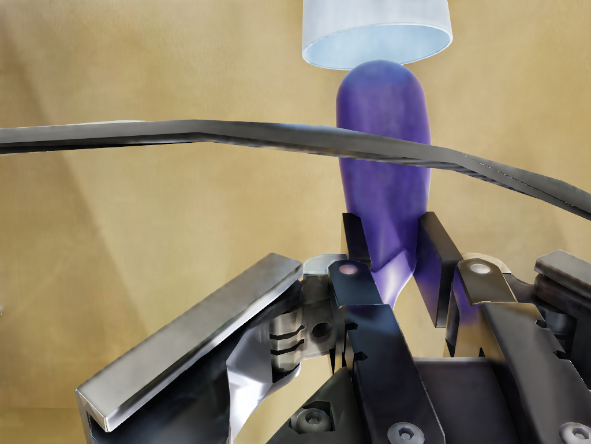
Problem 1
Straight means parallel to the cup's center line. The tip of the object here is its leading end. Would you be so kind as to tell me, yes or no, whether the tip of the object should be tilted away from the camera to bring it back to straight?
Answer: No
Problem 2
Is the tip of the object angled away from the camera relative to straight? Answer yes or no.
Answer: yes
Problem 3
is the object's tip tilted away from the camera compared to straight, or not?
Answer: yes
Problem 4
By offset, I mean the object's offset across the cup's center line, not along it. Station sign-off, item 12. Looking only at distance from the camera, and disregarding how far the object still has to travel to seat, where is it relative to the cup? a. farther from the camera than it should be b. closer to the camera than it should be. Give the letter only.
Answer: a
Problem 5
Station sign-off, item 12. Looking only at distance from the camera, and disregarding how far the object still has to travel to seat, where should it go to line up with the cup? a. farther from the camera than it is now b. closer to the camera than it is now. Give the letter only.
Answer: b
